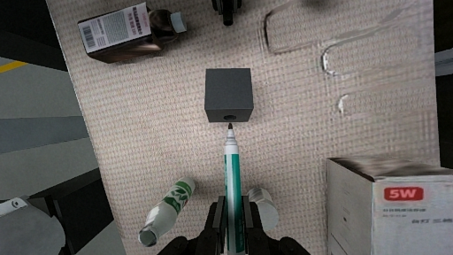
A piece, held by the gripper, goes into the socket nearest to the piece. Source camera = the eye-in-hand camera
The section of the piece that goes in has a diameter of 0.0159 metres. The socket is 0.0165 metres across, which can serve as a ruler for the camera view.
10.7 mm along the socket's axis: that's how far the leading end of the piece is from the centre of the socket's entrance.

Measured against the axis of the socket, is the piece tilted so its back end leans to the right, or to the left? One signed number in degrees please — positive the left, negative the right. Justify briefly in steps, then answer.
Leading end at (230, 122)
50 mm back along its center line: (232, 168)
If it were straight, that would be at (231, 168)
The difference has a component of 0.9 px to the right
At about 0.97 px/mm, that's 0.9 / 0.97 = 0.9 mm
Its back end leans asin(0.9 / 50) = 1° that way, so its leading end points to the left
Answer: -1
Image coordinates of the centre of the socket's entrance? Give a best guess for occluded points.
(230, 117)
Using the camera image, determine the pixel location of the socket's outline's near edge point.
(230, 115)
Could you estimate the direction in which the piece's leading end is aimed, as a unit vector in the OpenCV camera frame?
[-0.04, -0.96, 0.29]
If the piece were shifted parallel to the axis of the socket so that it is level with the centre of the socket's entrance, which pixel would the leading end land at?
(229, 114)
